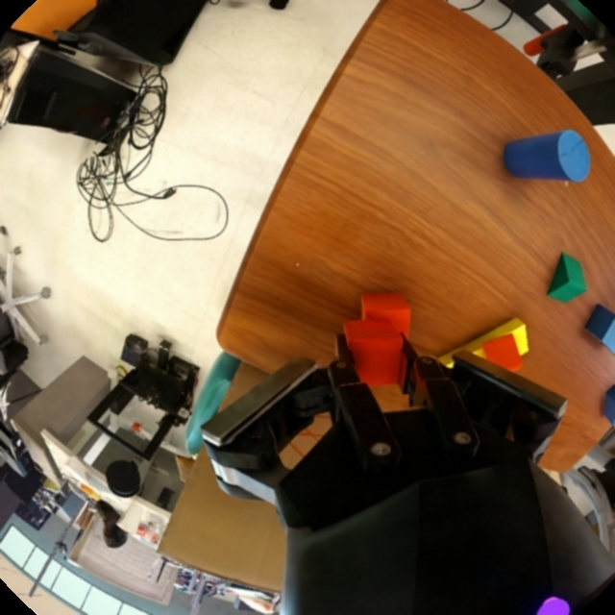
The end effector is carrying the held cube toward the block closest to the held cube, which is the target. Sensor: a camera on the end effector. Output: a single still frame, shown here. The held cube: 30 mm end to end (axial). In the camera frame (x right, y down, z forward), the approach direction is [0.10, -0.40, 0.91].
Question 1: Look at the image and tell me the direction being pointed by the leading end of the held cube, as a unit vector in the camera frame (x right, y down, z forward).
[0.04, -0.30, 0.95]

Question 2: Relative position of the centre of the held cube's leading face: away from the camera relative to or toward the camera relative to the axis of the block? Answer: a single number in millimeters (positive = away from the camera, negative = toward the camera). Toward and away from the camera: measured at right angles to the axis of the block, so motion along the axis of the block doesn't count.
1.3

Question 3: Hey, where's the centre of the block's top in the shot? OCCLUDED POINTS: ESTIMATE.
[387, 331]

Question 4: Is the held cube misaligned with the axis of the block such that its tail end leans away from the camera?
No

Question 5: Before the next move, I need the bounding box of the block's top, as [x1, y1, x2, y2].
[364, 308, 411, 351]

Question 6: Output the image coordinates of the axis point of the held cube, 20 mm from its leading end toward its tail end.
[372, 355]

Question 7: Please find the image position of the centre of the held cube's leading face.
[367, 340]

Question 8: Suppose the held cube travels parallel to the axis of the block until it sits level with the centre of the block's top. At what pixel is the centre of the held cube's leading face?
[366, 338]

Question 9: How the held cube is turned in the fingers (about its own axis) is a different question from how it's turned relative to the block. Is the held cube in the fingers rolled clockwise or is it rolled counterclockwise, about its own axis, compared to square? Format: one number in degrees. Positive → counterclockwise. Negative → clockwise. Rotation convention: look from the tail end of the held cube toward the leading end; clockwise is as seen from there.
2

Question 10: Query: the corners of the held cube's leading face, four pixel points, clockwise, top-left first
[343, 320], [390, 318], [388, 359], [344, 362]
